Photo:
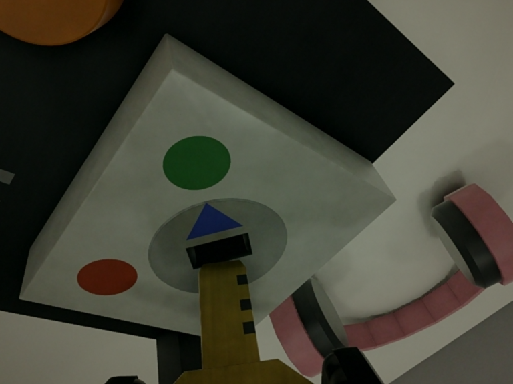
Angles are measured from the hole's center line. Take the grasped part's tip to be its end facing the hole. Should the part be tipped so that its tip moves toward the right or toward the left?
Its tip should move toward the left.

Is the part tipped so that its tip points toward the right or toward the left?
Its tip points toward the right.

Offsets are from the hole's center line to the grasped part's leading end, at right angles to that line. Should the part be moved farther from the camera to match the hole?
No

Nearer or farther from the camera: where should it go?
nearer

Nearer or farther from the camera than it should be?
farther

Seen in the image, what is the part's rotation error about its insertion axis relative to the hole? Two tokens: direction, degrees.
clockwise 6
